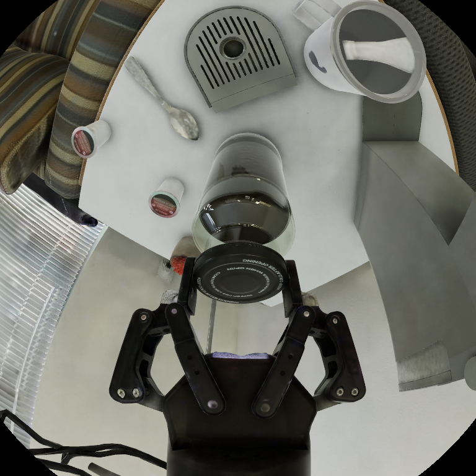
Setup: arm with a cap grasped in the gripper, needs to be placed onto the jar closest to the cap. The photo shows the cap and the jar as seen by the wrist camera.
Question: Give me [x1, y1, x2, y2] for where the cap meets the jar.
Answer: [140, 190, 300, 350]
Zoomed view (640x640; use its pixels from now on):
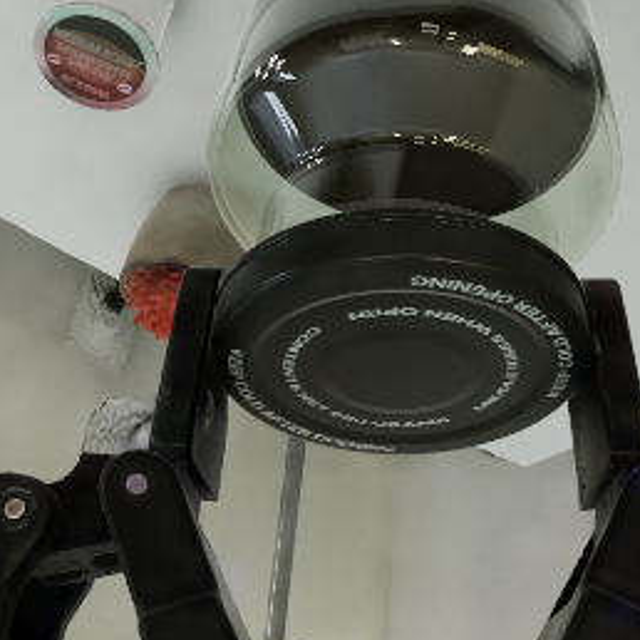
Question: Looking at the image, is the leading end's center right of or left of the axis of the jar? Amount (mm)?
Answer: 0 mm
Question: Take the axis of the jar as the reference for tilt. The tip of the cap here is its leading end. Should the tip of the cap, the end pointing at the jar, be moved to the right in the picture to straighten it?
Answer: Yes
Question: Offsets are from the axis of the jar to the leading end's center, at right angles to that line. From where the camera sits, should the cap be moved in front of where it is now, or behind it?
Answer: behind
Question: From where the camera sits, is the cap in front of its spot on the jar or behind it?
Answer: in front
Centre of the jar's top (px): [404, 305]
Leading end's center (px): [400, 330]
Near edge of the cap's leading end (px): [408, 205]
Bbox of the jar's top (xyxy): [247, 197, 562, 383]
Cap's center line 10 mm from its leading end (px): [400, 378]
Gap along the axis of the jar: 9 mm
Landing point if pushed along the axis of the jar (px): [403, 290]
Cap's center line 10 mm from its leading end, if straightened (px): [397, 378]
